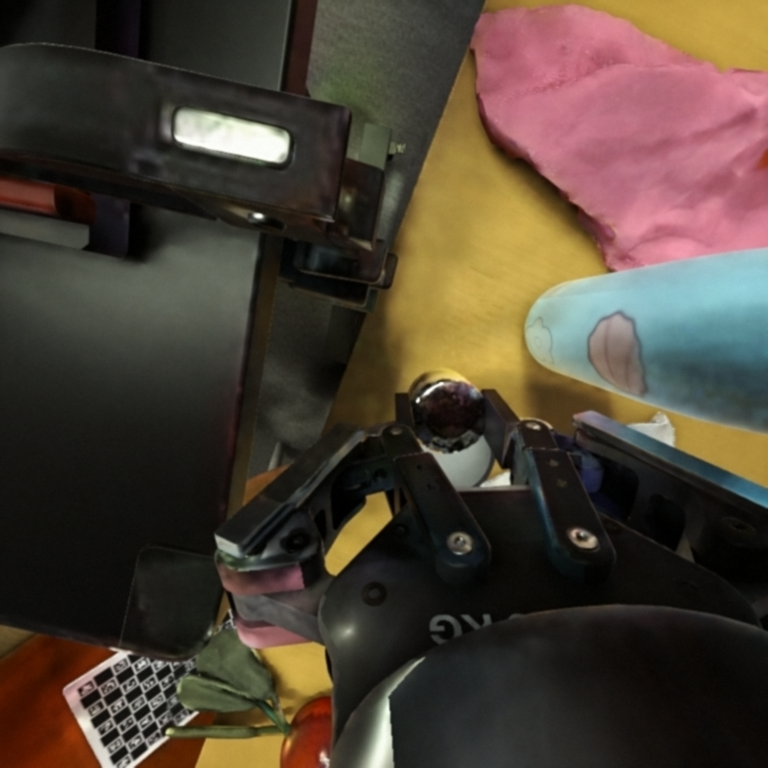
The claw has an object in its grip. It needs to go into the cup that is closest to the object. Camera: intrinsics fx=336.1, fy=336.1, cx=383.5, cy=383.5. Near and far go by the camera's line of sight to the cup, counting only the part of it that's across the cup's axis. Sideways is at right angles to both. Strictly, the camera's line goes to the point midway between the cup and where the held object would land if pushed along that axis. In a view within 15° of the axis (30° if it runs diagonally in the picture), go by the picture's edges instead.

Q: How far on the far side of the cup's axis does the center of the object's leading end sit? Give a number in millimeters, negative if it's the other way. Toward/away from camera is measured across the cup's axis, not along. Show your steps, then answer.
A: Leading end at (439, 401), cup at (446, 454)
Gap along the axis ≈ 7.2 mm
Pushed straight in, it lands at (438, 398)
Its miss has a component of 55.0 px toward the camera
Scale that way ≈ 1.62 px/mm
Offset = 55.0 / 1.62 = 34.0 mm
Answer: -34.0
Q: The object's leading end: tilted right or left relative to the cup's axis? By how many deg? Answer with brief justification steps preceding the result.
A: Leading end at (439, 401)
30 mm back along its center line: (448, 417)
If it were straight, that would be at (448, 417)
The difference has a component of 0.1 px right
At about 2.15 px/mm, that's 0.1 / 2.15 = 0.0 mm
Its rear end leans asin(0.0 / 30) = 0° that way
Answer: 0°
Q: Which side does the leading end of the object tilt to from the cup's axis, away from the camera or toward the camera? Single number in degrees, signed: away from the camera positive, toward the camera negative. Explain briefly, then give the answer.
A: Leading end at (439, 401)
30 mm back along its center line: (448, 417)
If it were straight, that would be at (448, 417)
The difference has a component of 0.5 px away from the camera
At about 2.04 px/mm, that's 0.5 / 2.04 = 0.2 mm
Its rear end leans asin(0.2 / 30) = 0° that way
Answer: 0
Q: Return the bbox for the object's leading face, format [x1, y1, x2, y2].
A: [406, 368, 473, 433]
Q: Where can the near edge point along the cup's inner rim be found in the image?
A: (430, 415)
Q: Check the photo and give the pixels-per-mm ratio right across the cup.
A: 1.7
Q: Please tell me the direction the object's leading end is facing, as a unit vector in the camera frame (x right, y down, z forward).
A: [0.03, -0.21, 0.98]
